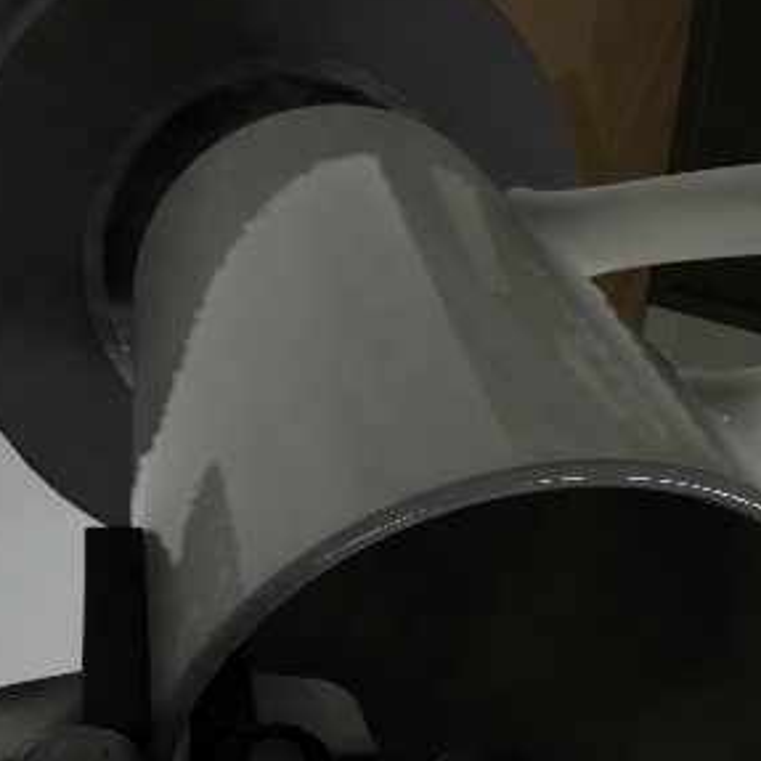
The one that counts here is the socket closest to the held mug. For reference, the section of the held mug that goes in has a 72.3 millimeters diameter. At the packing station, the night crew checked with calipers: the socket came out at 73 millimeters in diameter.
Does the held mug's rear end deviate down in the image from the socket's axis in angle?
Yes
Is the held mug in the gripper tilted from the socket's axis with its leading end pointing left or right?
Right
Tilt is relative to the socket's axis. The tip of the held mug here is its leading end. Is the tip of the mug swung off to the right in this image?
Yes.
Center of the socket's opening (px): x=285, y=261
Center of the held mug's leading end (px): x=326, y=290
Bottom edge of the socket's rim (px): x=288, y=433
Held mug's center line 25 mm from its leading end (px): x=352, y=354
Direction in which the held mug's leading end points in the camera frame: [-0.19, -0.52, 0.83]
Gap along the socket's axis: 28 mm
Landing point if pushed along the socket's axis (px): x=288, y=260
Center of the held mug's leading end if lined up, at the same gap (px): x=323, y=290
